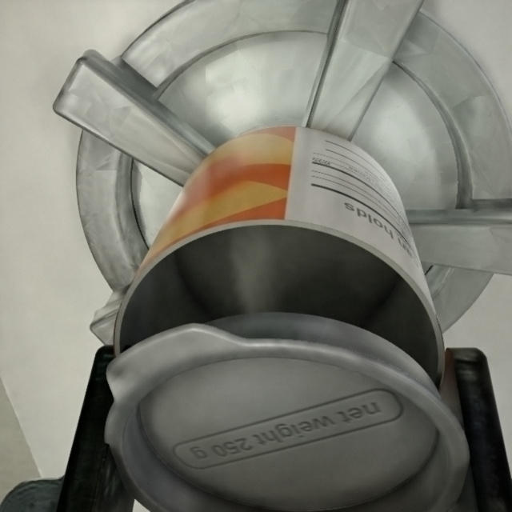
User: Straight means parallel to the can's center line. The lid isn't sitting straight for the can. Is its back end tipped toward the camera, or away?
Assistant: Away
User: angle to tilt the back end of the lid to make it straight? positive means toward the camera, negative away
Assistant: +8°
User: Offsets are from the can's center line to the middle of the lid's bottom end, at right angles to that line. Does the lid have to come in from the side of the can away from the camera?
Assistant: Yes
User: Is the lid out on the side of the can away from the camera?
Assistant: Yes
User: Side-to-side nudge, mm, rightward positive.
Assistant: -2.9 mm
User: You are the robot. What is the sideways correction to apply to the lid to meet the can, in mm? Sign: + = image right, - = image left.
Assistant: -2.9 mm
